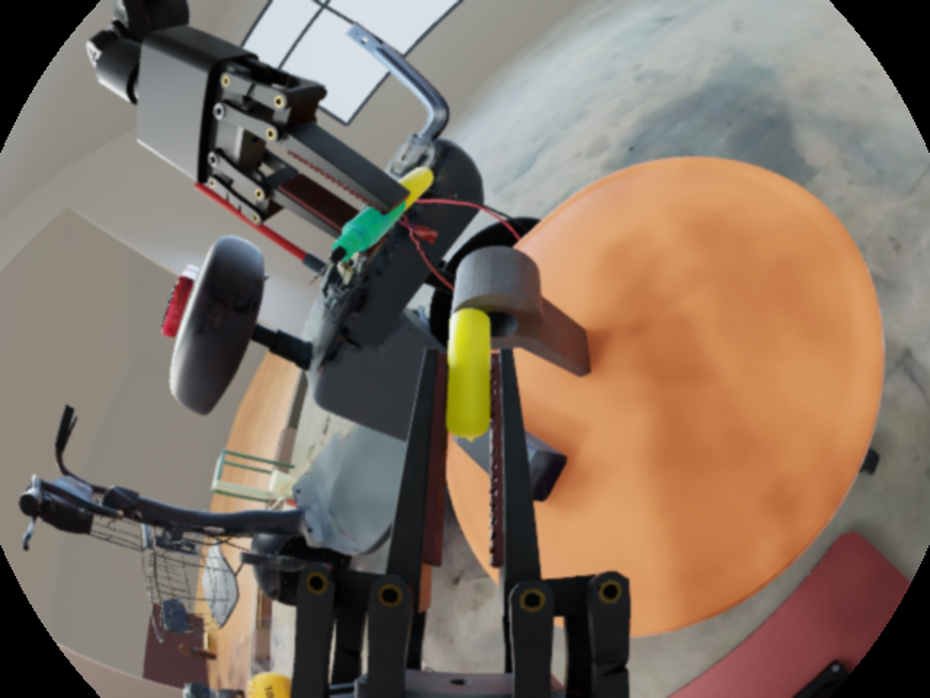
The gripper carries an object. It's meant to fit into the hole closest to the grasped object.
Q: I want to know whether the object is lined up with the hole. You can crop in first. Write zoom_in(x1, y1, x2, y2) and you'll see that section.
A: zoom_in(350, 210, 580, 440)
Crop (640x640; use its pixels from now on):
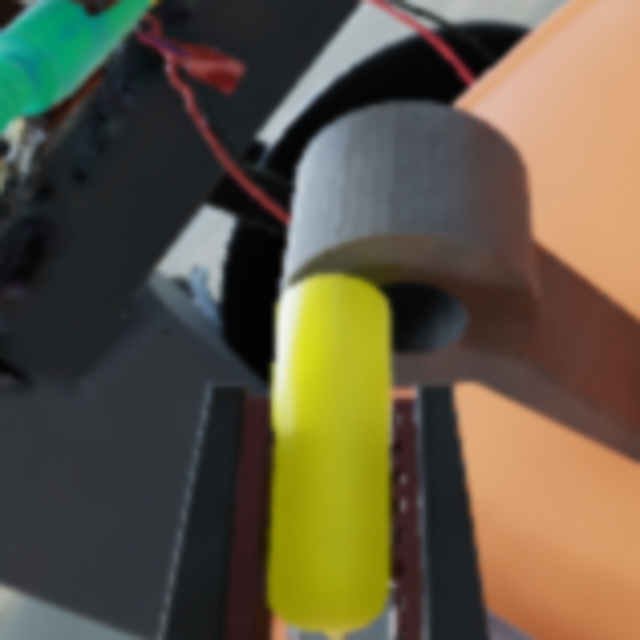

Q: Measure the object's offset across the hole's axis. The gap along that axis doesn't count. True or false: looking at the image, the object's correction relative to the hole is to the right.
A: True

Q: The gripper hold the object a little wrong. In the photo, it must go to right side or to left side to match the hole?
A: Right side

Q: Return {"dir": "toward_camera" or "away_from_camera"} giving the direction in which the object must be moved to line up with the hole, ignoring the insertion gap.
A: {"dir": "away_from_camera"}

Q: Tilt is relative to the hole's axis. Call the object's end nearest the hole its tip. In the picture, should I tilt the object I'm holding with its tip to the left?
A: No

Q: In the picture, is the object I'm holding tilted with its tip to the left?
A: Yes

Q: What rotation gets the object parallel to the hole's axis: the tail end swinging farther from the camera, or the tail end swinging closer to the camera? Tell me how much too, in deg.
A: 0°

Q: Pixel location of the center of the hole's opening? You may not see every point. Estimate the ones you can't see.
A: [408, 319]

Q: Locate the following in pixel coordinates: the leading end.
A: [333, 307]

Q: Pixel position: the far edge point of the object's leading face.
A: [333, 340]

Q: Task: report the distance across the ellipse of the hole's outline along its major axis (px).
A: 118

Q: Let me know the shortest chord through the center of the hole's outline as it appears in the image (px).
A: 72

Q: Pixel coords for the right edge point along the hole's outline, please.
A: [467, 323]

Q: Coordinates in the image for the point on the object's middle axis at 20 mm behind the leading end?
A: [331, 422]

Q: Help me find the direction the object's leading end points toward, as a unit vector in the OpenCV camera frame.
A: [0.03, -0.84, 0.55]

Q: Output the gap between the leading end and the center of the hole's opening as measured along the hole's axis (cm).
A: 0.32

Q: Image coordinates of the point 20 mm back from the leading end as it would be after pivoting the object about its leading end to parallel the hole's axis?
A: [322, 421]
